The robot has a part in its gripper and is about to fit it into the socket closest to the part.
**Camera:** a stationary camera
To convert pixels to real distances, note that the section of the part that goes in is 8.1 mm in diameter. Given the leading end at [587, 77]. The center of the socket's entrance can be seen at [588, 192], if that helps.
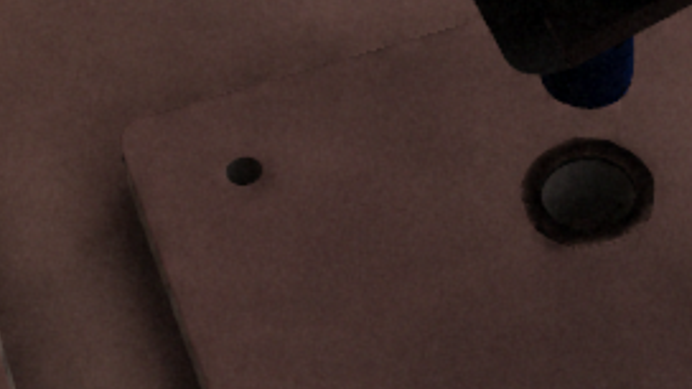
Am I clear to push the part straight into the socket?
Yes. It's lined up and straight, so guide it straight in.
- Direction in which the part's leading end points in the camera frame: [-0.02, 0.58, 0.81]
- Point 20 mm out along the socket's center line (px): [587, 50]
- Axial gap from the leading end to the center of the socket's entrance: 1.59 cm
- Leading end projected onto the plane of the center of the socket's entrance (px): [587, 188]
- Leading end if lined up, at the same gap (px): [587, 80]
